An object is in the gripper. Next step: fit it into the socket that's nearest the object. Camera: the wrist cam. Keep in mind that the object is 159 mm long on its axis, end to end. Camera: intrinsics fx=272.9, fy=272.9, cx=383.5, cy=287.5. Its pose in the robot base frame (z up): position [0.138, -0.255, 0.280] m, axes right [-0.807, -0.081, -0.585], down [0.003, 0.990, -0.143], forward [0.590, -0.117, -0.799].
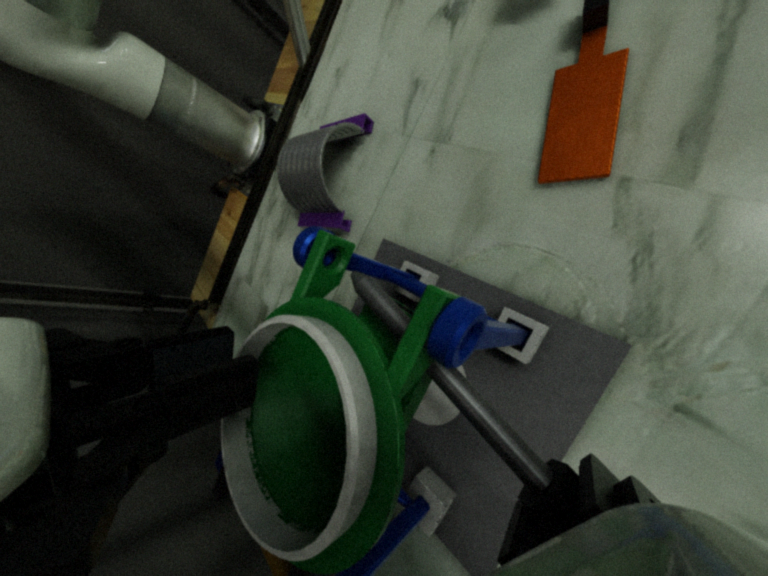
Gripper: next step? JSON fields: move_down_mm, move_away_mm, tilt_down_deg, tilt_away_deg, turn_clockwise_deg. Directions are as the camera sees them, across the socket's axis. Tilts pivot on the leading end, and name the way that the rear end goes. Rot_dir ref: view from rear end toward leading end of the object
{"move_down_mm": -0.9, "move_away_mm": -5.5, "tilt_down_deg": -15, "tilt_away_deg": -13, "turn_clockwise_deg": 0}

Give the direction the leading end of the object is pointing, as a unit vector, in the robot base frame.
[0.73, -0.66, 0.17]

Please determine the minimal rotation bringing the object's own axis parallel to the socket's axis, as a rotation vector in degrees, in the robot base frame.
[4, 9, 17]

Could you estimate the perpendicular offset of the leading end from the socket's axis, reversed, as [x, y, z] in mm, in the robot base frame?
[-0.8, -1.8, 5.3]

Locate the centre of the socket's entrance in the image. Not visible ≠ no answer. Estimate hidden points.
[335, 260]

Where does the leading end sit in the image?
[353, 273]

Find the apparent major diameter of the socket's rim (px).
28 px

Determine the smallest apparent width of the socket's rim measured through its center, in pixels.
21 px

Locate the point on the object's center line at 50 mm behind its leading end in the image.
[412, 338]

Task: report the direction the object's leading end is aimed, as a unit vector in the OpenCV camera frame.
[-0.64, -0.68, 0.37]

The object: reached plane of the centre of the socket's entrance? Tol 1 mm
no

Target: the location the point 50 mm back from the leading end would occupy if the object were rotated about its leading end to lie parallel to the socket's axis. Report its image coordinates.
[422, 314]

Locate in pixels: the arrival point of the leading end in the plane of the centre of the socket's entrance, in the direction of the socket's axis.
[340, 265]
